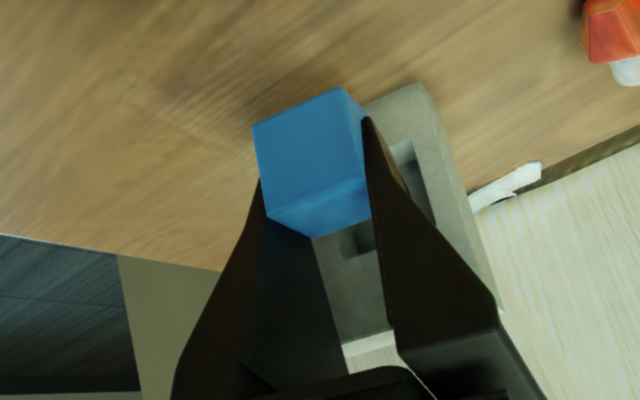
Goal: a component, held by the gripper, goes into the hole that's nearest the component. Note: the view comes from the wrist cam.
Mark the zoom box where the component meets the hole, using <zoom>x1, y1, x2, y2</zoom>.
<zoom>250, 70, 480, 300</zoom>
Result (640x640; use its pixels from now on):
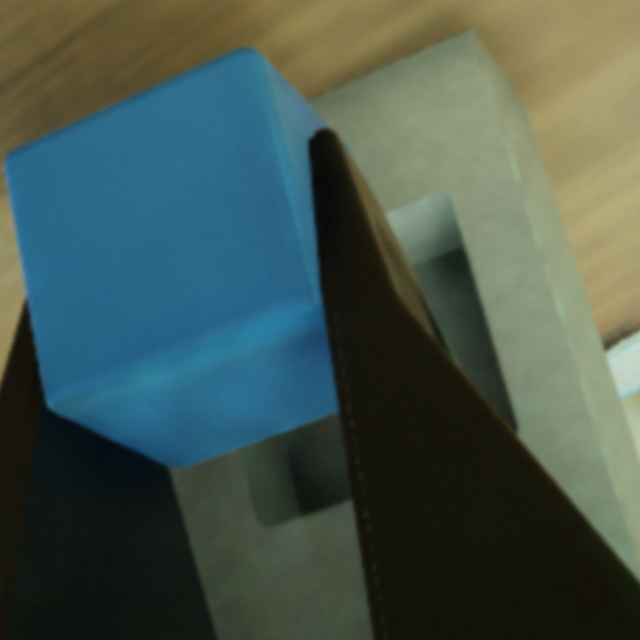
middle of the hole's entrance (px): (353,359)
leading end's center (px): (264,309)
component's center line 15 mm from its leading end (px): (208,266)
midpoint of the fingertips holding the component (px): (213,220)
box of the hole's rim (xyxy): [205, 188, 522, 531]
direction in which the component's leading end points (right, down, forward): [0.44, 0.28, 0.85]
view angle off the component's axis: 30°
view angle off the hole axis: 28°
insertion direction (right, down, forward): [0.45, 0.30, 0.84]
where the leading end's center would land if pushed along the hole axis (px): (357,384)
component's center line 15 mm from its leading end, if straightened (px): (206,263)
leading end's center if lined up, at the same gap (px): (260,281)
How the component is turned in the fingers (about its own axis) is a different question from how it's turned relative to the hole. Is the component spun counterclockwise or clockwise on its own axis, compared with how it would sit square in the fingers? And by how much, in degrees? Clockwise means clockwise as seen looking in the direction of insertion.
counterclockwise, 1°
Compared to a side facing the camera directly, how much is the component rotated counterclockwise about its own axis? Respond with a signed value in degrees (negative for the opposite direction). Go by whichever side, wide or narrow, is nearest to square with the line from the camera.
-35
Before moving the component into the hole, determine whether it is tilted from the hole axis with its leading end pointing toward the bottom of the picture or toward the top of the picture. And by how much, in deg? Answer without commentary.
up, 1°
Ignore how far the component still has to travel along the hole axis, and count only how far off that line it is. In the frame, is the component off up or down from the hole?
down
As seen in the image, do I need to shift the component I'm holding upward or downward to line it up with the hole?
upward
